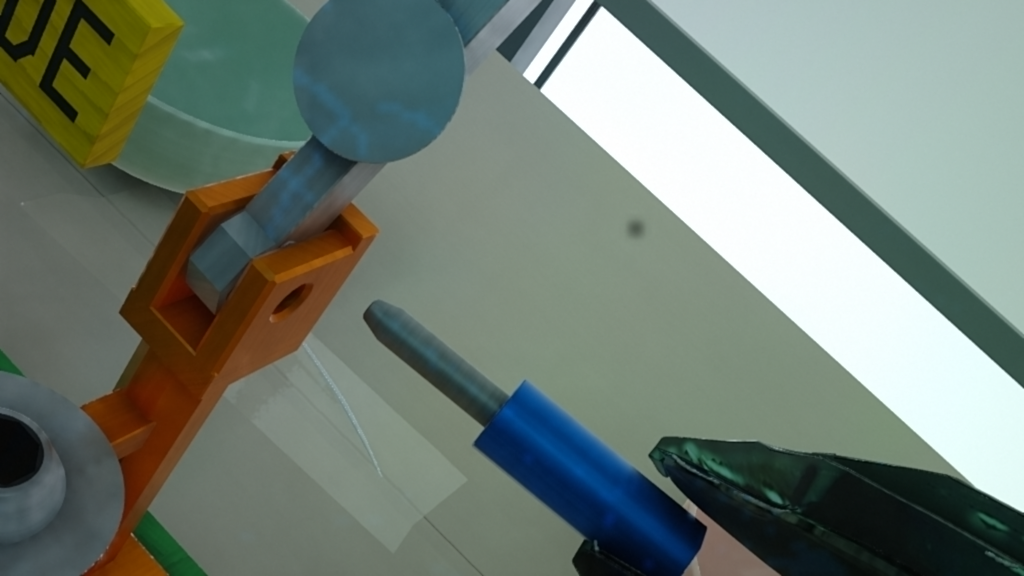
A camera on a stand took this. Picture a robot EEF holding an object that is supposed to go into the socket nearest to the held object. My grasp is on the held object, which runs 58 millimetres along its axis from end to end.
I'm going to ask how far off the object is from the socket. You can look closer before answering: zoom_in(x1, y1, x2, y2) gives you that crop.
zoom_in(160, 210, 480, 530)
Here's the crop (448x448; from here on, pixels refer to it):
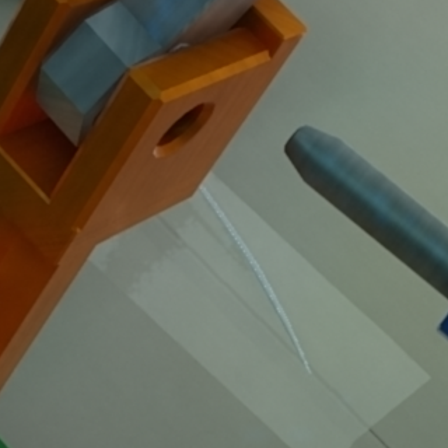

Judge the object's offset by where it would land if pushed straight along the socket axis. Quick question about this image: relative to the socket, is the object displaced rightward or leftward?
It's displaced rightward.
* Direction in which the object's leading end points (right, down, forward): [-0.78, -0.63, 0.06]
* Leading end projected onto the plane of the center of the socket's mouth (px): [243, 85]
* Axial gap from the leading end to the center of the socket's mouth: 8 mm
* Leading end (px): [293, 136]

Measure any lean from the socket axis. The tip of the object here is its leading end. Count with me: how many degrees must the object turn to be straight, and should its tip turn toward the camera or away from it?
4 degrees, away from the camera.

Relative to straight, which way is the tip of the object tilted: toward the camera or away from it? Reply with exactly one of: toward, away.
toward
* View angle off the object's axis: 81°

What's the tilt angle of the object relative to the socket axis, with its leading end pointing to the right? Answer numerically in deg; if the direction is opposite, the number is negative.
-7

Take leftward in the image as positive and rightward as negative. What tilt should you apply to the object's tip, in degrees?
-7°

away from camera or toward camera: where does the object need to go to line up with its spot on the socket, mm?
toward camera, 3 mm
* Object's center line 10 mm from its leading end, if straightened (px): [358, 203]
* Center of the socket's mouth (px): [184, 128]
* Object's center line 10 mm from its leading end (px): [366, 196]
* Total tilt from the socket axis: 8°
